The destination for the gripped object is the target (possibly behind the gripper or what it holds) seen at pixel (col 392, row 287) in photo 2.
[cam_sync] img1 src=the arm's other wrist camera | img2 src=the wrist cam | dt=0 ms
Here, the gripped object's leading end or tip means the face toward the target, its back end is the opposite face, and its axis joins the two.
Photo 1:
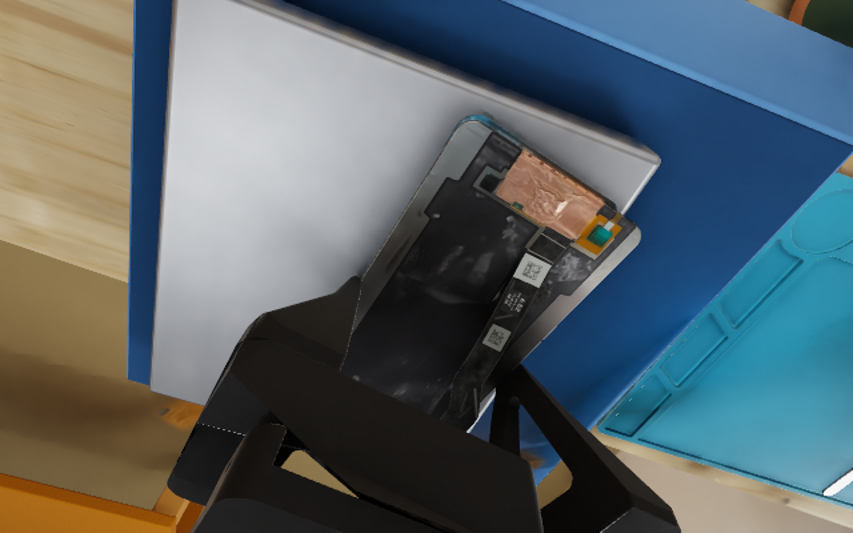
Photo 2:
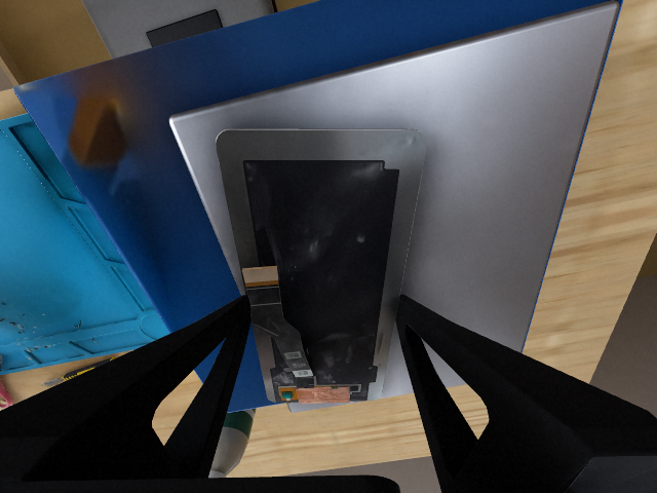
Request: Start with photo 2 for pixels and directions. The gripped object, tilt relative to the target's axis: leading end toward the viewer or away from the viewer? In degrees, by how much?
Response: 1 degree toward
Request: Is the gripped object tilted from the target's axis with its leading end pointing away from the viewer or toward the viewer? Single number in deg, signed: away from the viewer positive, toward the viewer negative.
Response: -1
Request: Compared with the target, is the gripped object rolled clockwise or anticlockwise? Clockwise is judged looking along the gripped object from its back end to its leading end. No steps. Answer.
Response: Clockwise
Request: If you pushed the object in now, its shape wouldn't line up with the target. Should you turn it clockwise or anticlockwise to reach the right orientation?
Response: Turn it anticlockwise.
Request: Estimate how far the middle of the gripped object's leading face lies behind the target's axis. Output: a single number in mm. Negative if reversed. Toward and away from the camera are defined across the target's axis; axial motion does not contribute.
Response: 0.0
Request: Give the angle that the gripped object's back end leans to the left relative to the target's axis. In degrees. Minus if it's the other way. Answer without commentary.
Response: 1
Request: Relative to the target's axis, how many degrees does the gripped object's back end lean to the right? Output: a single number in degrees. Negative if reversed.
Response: -1
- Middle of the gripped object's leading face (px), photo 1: (434, 331)
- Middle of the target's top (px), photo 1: (349, 302)
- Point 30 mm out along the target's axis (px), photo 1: (329, 353)
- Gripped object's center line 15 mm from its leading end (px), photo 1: (432, 357)
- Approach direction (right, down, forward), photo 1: [0.07, -0.52, 0.85]
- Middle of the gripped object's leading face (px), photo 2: (324, 306)
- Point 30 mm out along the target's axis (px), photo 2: (415, 333)
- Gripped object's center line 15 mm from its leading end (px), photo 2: (324, 329)
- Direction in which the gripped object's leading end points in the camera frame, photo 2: [-0.02, -0.45, 0.89]
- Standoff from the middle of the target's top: 3.2 mm
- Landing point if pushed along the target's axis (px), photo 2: (324, 302)
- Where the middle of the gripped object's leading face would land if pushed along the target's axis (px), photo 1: (434, 326)
